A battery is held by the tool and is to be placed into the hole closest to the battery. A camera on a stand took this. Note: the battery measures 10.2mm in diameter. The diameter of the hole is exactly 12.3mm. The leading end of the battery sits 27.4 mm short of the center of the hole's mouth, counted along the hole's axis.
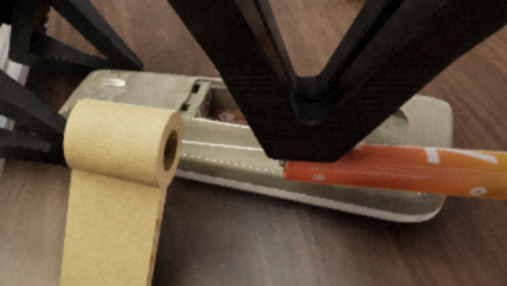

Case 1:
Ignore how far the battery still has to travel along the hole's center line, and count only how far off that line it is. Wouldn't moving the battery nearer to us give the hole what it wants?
No
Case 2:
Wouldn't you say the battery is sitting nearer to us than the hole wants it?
Yes
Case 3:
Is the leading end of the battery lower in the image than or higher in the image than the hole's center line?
higher
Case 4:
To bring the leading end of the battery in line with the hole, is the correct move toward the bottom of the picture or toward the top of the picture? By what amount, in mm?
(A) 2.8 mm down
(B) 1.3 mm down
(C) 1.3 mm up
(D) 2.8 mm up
A
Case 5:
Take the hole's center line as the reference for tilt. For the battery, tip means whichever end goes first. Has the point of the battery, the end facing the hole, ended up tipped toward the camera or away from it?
Toward the camera
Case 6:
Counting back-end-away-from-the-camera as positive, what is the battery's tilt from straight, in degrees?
10 degrees
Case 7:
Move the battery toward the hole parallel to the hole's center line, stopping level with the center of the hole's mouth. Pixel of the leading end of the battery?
(169, 140)
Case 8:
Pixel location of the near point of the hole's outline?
(164, 149)
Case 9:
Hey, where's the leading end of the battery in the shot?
(279, 159)
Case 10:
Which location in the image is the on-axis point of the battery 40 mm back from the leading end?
(491, 174)
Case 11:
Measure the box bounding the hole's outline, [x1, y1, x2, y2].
[163, 129, 177, 171]
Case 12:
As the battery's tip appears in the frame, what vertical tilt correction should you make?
Tip tilted up
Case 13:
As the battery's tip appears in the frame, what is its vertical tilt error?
Tip tilted down
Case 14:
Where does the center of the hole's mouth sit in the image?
(170, 150)
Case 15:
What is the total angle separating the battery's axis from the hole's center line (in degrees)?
12°
